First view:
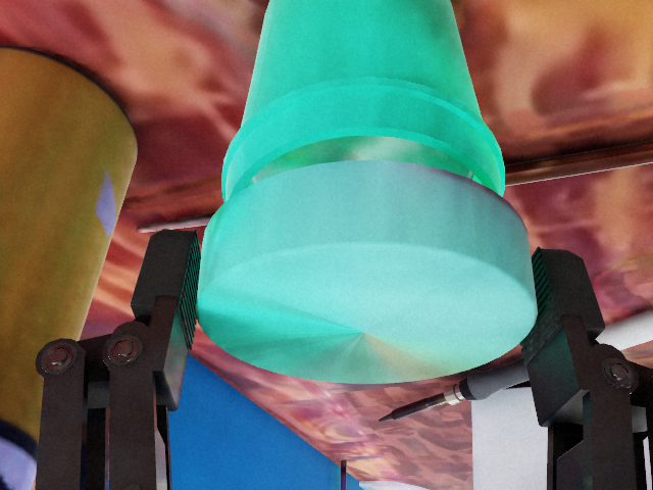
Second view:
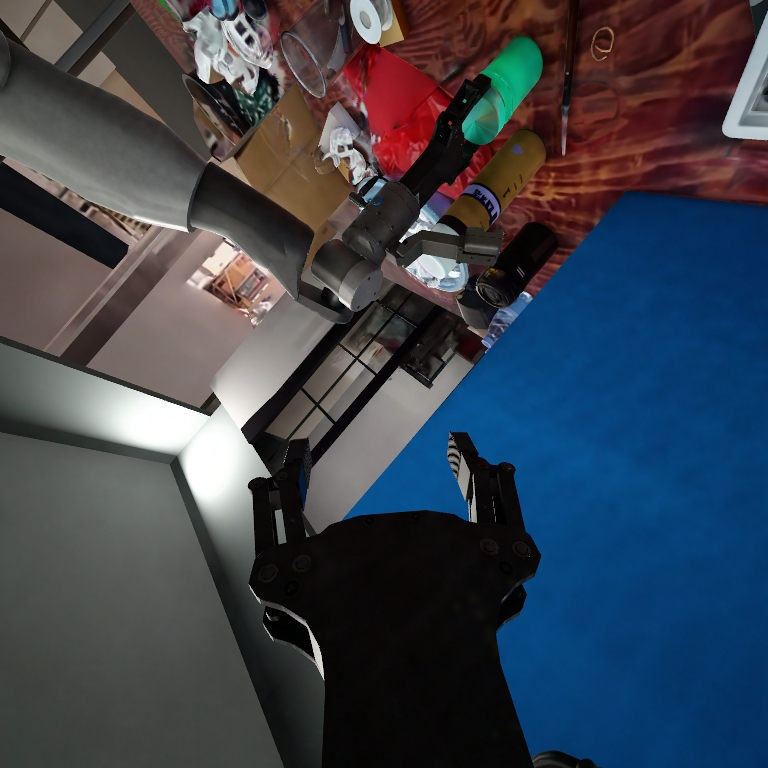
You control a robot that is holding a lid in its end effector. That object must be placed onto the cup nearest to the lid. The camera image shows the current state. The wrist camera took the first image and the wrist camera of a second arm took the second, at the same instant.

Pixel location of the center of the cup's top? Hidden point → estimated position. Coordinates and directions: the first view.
[361, 231]
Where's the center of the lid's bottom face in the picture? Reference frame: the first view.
[363, 263]
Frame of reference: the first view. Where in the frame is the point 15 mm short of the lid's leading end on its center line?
[363, 330]
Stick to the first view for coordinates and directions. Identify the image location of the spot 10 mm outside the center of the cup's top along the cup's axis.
[362, 268]
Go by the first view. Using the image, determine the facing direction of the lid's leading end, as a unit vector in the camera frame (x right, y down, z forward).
[0.03, -0.85, 0.53]
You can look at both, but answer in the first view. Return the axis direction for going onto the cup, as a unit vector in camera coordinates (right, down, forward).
[0.02, -0.79, 0.61]
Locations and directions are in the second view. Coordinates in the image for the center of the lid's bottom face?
[481, 111]
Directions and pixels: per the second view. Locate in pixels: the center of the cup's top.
[486, 105]
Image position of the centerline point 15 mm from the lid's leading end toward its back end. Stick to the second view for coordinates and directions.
[475, 120]
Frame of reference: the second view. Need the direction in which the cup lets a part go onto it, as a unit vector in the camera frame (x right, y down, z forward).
[0.65, -0.76, 0.01]
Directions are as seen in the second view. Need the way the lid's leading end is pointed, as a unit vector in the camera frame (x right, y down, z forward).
[0.57, -0.82, 0.04]
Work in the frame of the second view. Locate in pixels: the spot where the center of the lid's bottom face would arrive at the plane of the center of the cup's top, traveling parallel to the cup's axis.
[486, 105]
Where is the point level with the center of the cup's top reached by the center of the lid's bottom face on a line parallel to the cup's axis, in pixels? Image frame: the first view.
[362, 229]
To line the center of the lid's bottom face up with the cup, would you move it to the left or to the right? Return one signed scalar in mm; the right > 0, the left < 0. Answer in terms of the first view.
-0.1
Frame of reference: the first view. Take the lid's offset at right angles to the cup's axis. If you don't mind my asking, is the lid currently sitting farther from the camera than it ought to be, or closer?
closer
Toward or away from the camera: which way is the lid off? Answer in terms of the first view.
Toward the camera
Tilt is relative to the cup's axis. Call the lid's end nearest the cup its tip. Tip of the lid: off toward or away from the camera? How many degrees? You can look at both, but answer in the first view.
Toward, 6°
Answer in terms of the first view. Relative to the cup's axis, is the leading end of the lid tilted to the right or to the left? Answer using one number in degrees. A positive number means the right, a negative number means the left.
+1
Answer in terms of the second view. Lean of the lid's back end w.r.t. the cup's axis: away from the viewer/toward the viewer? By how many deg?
toward, 3 degrees
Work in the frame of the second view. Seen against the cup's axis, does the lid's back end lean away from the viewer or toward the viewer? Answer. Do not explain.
toward
